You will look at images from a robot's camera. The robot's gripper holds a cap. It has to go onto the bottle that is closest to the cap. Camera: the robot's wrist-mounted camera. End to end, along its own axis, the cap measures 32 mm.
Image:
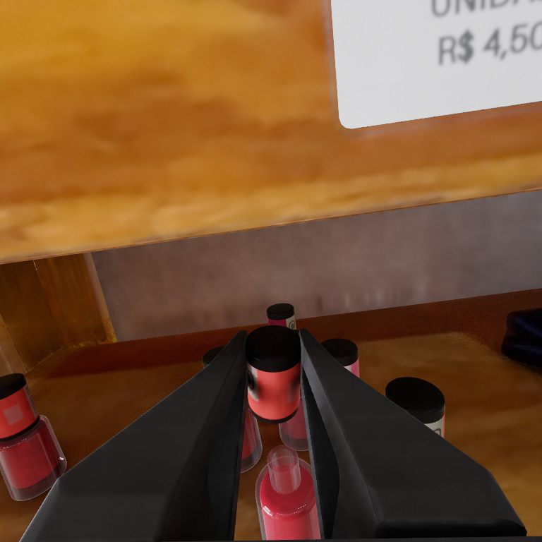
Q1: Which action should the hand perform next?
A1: Swing the cap's back end 6° to the left and 10° away from the viewer, pivoting on its leading end. Move the cap 7.6 mm toward the viewer. Then push it straight on.
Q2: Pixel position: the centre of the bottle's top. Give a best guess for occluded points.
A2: [282, 457]
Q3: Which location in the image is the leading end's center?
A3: [274, 401]
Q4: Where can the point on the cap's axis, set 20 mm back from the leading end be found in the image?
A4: [273, 364]
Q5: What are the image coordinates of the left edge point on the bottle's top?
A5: [267, 460]
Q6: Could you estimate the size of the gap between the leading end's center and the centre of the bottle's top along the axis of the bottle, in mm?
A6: 21.9
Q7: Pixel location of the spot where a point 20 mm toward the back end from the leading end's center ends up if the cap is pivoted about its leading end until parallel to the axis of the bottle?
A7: [267, 359]
